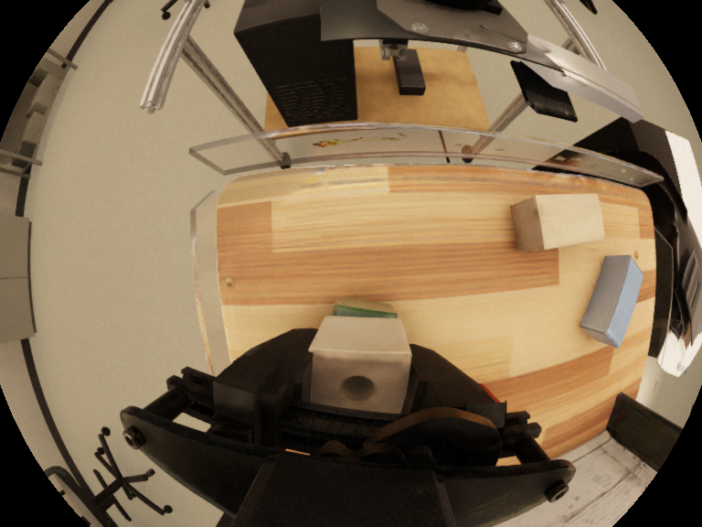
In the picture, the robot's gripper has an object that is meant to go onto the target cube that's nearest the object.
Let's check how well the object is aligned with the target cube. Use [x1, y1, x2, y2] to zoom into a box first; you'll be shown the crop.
[290, 280, 420, 410]
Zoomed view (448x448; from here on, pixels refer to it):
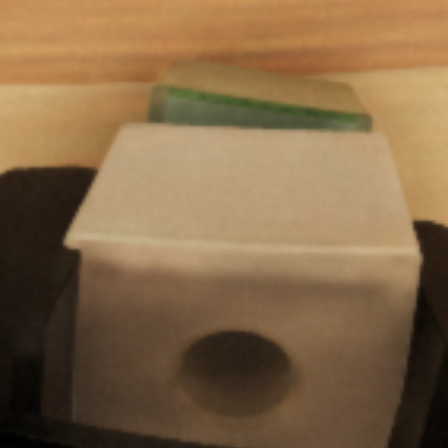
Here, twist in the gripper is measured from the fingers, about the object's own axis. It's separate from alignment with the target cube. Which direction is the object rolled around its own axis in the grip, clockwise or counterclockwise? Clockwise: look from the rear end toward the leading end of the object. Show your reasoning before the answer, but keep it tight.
Across its leading end, its midline runs from (122,231) to (376,242)
Square in the fingers, that would run from (122,219) to (374,253)
So it's rolled about 6° counterclockwise
Answer: counterclockwise
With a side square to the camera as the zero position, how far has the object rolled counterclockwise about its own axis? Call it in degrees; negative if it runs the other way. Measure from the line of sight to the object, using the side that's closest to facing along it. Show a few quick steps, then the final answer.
Across its leading end, its midline runs from (122,231) to (376,242)
Square to the camera, that would run from (122,227) to (376,246)
So it's rolled about 2° counterclockwise
Answer: 2
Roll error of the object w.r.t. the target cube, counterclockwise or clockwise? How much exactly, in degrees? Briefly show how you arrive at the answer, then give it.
Across its leading end, its midline runs from (122,231) to (376,242)
Matched to the target cube, that would run from (122,218) to (374,255)
So it's rolled about 6° counterclockwise
Answer: counterclockwise, 6°
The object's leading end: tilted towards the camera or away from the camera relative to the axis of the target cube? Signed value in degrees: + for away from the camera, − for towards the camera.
-9
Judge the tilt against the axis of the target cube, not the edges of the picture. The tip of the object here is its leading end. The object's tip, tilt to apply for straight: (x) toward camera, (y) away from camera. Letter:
y
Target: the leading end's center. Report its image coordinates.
(248,238)
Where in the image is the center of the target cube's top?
(246,209)
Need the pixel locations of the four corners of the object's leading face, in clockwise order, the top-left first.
(120,119), (387,130), (365,341), (124,329)
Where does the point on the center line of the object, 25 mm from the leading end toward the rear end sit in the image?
(237,362)
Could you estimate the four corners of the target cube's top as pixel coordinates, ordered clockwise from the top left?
(152,84), (374,116), (335,323), (123,292)
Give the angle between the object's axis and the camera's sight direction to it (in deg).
28°
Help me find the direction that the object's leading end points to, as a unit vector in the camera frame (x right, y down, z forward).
[0.08, -0.16, 0.98]
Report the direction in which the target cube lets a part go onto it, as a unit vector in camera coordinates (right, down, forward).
[0.05, 0.00, 1.00]
